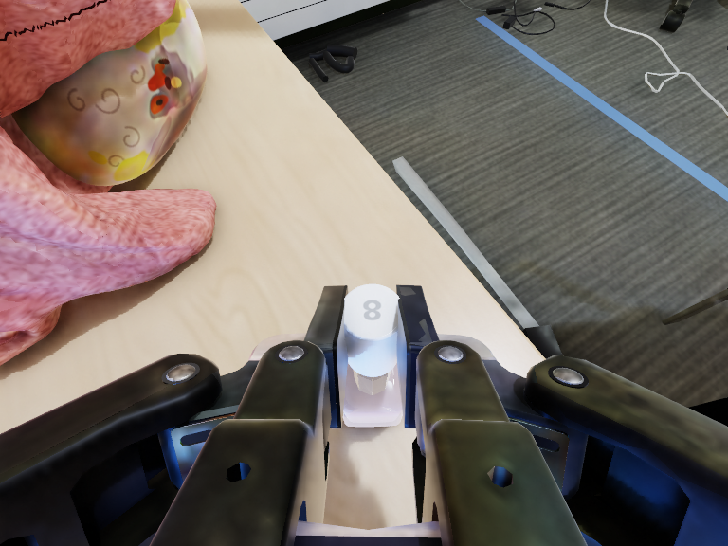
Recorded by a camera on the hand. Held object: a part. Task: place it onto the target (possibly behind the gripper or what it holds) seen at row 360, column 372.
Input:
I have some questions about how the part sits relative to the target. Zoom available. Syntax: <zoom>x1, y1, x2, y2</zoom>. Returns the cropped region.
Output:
<zoom>330, 290, 430, 390</zoom>
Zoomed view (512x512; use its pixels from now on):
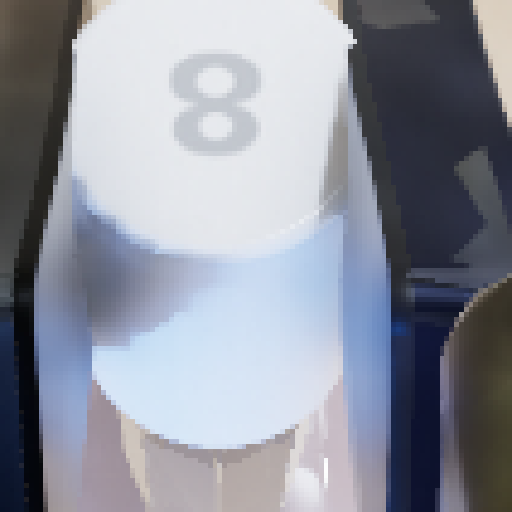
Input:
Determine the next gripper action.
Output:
Swing the part's rear end 5.4 degrees towards the camera, pivoting on its leading end. Shift the part 2.2 mm towards the camera. Then guide it straight on.
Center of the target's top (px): (216, 362)
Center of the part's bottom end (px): (216, 310)
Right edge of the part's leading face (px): (356, 312)
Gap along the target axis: 4.1 mm
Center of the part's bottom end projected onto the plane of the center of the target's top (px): (216, 329)
